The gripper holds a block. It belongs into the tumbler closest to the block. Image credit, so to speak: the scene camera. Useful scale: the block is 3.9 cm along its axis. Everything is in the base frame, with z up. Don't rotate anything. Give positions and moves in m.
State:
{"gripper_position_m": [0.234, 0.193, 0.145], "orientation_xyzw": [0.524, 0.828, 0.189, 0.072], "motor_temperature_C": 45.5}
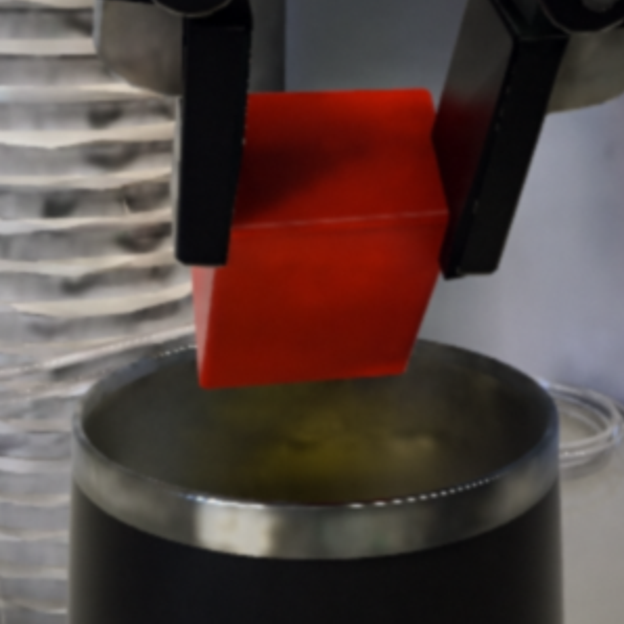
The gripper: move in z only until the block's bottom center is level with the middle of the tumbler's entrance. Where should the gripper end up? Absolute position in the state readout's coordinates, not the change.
[0.234, 0.193, 0.133]

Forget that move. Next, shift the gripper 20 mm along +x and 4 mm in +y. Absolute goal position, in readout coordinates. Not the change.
[0.254, 0.197, 0.145]
